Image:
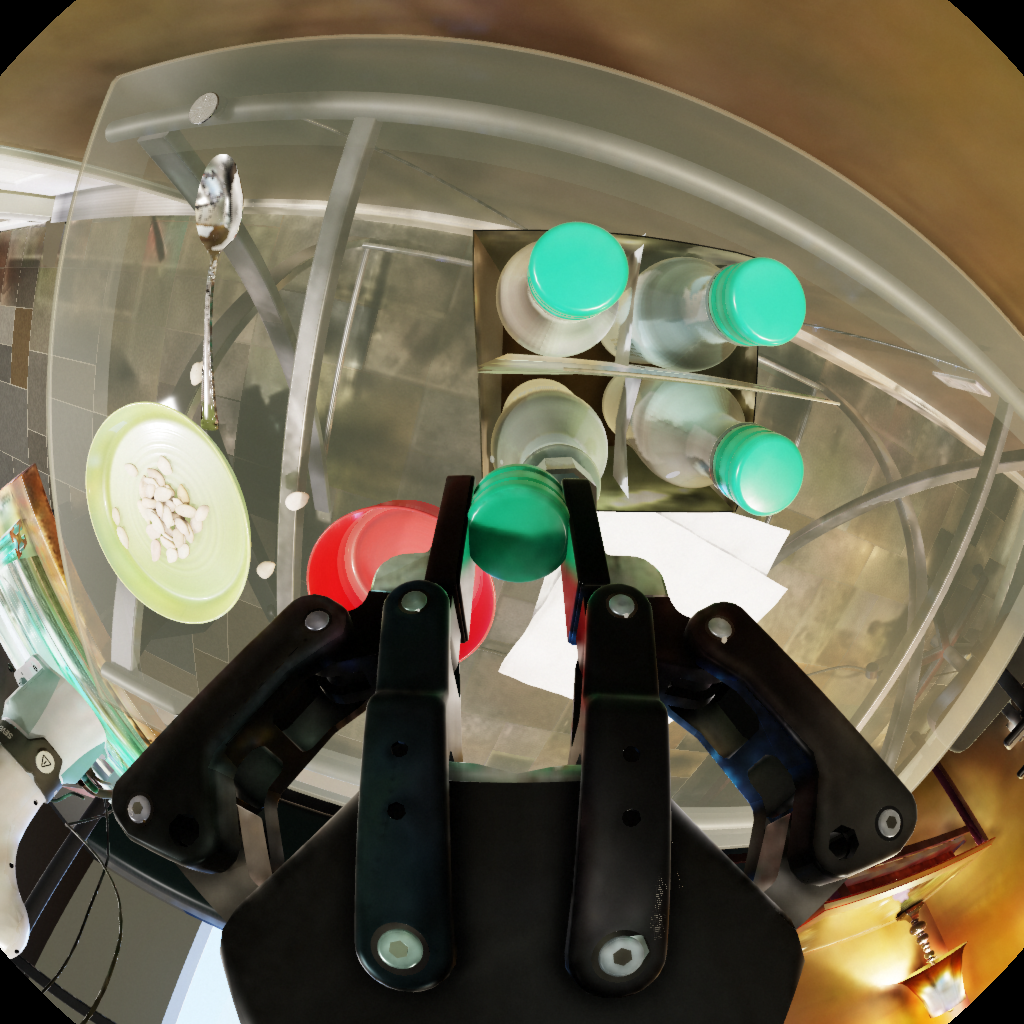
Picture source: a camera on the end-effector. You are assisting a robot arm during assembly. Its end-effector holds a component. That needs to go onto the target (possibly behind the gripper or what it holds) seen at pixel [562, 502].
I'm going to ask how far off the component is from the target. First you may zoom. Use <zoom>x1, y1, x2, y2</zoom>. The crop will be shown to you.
<zoom>400, 390, 630, 620</zoom>
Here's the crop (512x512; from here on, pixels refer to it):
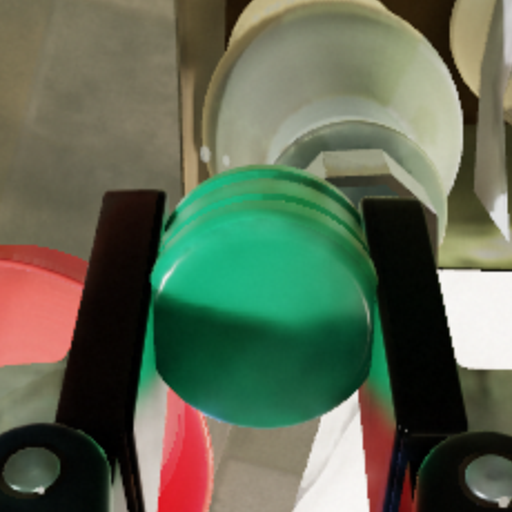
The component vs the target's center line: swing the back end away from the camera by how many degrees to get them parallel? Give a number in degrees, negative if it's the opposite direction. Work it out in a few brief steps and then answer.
If it were straight, the component would be seen about 20° from end-on
It's seen about 24° from end-on
Its back end leans 24 - 20 = 4° away from the camera, so its leading end points toward the camera
Answer: -4
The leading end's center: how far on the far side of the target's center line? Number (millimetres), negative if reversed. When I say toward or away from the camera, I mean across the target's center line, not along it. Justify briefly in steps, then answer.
Leading end at [266, 266], target at [361, 250]
Gap along the axis ≈ 7.0 mm
Pushed straight on, it lands at [266, 247]
Its miss has a component of 15.1 px toward the camera
Scale that way ≈ 7.7 px/mm
Offset = 15.1 / 7.7 = 2.0 mm
Answer: -2.0
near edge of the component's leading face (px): [250, 162]
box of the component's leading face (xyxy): [156, 162, 375, 362]
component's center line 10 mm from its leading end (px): [264, 303]
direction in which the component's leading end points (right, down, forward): [0.03, -0.40, 0.91]
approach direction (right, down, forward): [0.02, -0.34, 0.94]
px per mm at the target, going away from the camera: 7.7
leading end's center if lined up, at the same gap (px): [366, 269]
